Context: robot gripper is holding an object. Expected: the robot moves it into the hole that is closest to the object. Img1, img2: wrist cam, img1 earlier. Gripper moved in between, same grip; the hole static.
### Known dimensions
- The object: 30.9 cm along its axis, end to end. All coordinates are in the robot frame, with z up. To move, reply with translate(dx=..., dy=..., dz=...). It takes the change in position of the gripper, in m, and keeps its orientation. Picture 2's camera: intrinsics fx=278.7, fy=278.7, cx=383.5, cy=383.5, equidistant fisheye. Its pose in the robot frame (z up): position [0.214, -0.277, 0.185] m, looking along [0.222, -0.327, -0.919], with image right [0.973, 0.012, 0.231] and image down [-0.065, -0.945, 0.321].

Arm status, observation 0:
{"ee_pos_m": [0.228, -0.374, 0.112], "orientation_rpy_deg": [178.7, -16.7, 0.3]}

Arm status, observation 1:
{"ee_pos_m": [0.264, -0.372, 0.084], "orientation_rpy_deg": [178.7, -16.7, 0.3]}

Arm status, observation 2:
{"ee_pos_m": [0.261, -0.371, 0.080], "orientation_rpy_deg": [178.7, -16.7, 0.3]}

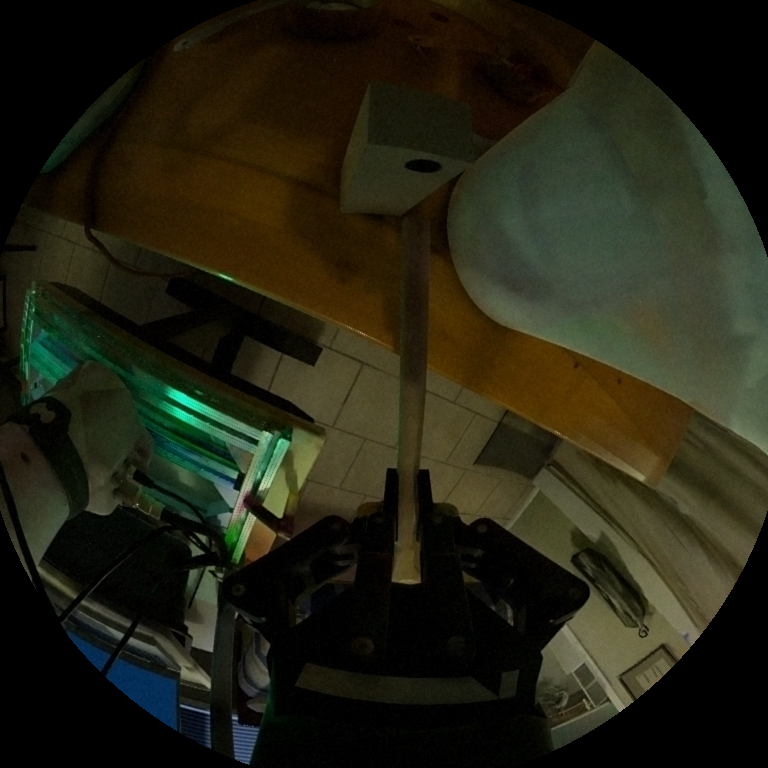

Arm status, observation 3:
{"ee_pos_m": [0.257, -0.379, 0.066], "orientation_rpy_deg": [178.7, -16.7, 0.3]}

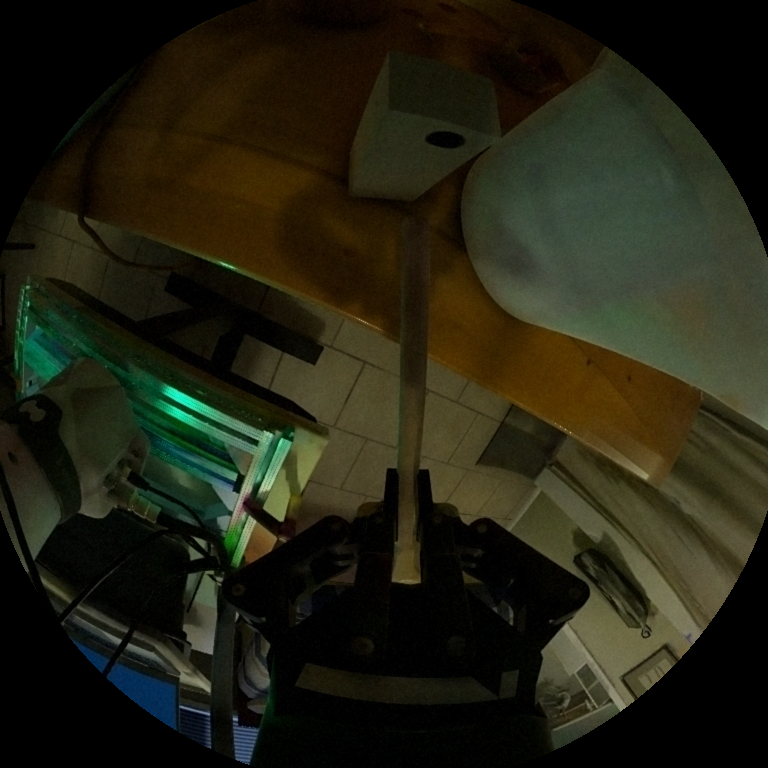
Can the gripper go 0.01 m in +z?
translate(dx=0.000, dy=0.000, dz=0.010)

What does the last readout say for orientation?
[178.7, -16.7, 0.3]
